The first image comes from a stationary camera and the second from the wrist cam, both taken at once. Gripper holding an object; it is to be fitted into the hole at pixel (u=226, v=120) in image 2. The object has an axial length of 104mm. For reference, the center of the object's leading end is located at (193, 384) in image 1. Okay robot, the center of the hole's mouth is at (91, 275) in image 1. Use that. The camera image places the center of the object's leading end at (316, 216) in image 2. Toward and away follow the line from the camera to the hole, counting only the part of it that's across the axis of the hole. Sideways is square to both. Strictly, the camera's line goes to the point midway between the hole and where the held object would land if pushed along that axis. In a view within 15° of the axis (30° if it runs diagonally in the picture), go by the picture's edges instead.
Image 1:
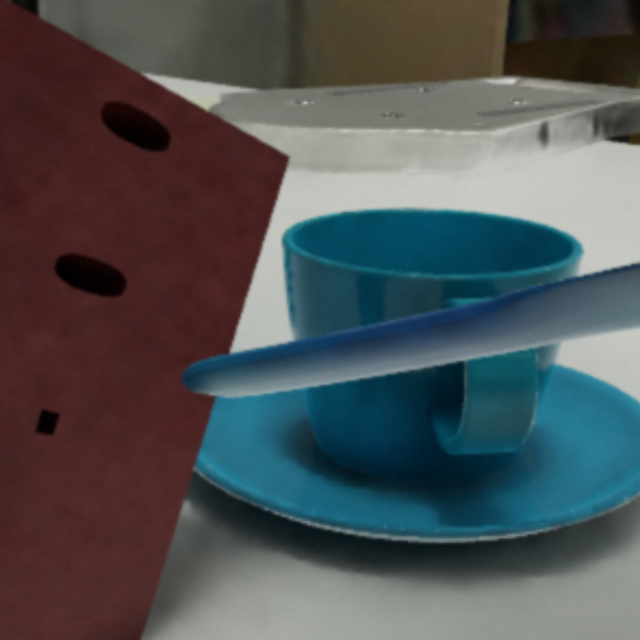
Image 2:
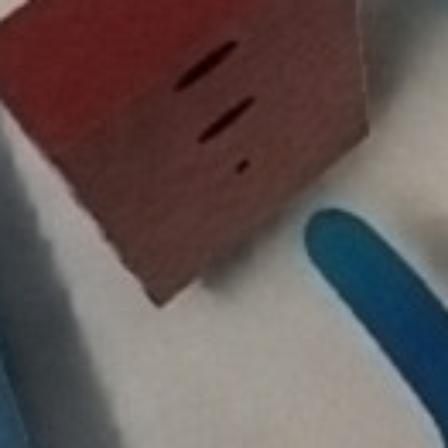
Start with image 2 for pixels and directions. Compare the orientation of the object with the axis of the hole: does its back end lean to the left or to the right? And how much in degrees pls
2° left
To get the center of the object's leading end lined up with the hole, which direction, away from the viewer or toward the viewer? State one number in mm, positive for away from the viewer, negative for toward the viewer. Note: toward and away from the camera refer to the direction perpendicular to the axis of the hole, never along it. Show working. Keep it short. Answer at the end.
Image 2: leading end at (316, 216), hole at (226, 120)
Image 1: leading end at (193, 384), hole at (91, 275)
Let g be the gap along the axis, d the offset away from image 2's camera, and s the offset to the right in image 2
s ≈ 0.1 mm
In image 2 it looks 23.1 mm out along the axis: 0.9 g + 0.43 d = 23.1
In image 1 it looks 9.5 mm across the axis (down is positive): 0.99 d - 0.13 s = 9.5
Solving: g = 21.1 mm, d = 9.6 mm
So: -9.6
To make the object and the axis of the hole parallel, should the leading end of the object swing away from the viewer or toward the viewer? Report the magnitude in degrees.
21° toward
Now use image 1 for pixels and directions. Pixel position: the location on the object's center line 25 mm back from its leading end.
(354, 354)
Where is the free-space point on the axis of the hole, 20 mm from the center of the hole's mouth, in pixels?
(200, 305)
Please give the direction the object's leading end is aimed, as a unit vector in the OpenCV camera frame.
[-0.72, 0.11, 0.68]
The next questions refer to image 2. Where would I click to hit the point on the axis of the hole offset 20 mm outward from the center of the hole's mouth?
(299, 198)
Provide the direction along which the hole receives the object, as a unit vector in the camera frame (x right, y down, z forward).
[-0.62, -0.62, 0.47]
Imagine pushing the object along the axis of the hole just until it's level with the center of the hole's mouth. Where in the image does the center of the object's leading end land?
(242, 136)
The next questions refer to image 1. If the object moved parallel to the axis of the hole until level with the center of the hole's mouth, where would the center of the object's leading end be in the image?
(81, 346)
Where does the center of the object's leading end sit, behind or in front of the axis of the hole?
behind
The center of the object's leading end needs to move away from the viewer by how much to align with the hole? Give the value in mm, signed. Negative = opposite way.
-1.8
